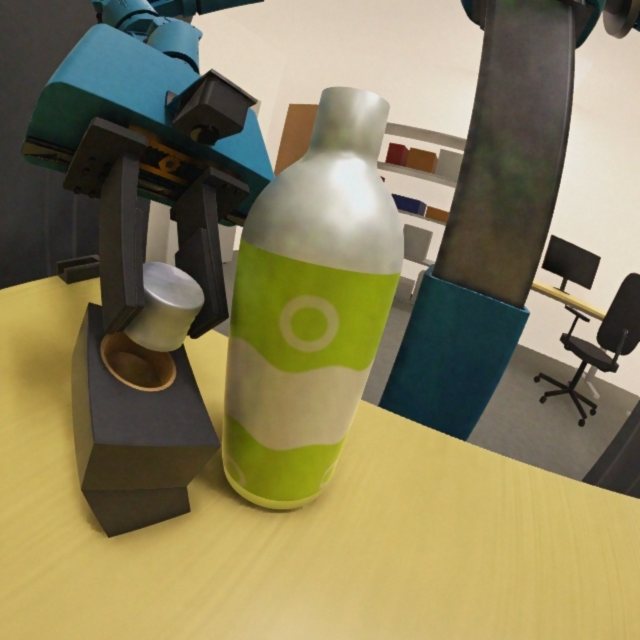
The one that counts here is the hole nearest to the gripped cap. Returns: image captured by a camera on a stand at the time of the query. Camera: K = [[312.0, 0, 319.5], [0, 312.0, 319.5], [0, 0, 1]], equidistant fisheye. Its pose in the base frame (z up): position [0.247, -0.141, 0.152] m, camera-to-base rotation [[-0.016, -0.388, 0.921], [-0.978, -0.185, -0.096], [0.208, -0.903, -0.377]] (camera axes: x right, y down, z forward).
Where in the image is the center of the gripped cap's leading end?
[151, 327]
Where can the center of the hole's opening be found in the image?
[139, 357]
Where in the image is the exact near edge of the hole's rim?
[128, 382]
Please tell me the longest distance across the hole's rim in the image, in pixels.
75
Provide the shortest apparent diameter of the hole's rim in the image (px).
49
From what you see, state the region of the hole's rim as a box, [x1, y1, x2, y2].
[103, 331, 172, 388]
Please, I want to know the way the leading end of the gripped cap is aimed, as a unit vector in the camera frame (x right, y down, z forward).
[-0.58, 0.75, 0.31]
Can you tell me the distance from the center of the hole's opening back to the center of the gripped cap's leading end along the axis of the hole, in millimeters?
15.8
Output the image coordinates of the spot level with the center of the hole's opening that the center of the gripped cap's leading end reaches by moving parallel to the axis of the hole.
[138, 355]
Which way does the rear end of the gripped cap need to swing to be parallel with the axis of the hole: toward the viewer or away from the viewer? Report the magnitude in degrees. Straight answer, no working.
2° away
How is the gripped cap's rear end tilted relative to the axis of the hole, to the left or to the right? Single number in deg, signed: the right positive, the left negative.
-3
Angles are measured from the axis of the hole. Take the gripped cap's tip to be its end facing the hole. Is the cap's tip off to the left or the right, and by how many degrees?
The right, 3°
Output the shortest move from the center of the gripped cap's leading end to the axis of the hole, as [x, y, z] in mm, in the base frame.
[-1.1, -1.2, -0.5]
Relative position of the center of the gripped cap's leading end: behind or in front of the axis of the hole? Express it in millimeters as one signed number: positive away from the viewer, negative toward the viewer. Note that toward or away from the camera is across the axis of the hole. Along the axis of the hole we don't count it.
1.3
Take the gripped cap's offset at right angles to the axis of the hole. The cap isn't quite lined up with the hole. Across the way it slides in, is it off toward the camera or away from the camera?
away
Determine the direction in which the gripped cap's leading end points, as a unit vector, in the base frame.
[0.00, 0.40, -0.92]
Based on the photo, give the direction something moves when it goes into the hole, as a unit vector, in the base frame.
[-0.03, 0.44, -0.90]
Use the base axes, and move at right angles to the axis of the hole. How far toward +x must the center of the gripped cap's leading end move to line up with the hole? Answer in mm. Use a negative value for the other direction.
-1.1
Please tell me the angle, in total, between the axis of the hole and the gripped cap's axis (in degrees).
3
